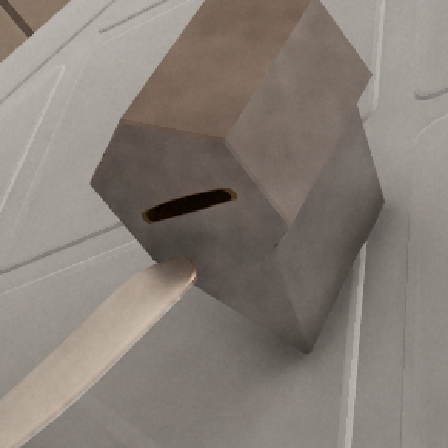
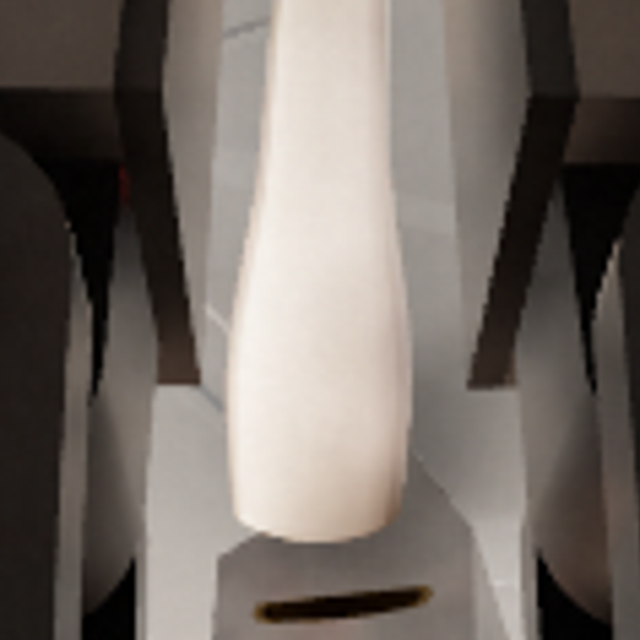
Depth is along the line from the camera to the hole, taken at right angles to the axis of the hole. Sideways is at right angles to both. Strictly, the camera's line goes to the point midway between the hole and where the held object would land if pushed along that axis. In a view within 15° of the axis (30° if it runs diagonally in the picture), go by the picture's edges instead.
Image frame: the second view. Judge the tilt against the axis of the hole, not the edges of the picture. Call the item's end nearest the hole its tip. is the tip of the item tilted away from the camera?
yes
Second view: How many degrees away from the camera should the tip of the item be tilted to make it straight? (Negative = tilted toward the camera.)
-13.5°
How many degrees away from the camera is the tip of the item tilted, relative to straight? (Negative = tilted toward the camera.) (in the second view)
13.5°
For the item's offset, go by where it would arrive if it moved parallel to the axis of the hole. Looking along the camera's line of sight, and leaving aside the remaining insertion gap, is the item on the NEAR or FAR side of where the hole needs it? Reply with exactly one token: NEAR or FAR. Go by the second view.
FAR
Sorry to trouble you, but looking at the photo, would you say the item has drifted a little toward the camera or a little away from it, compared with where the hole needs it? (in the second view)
away
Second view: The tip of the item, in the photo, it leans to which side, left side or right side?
left
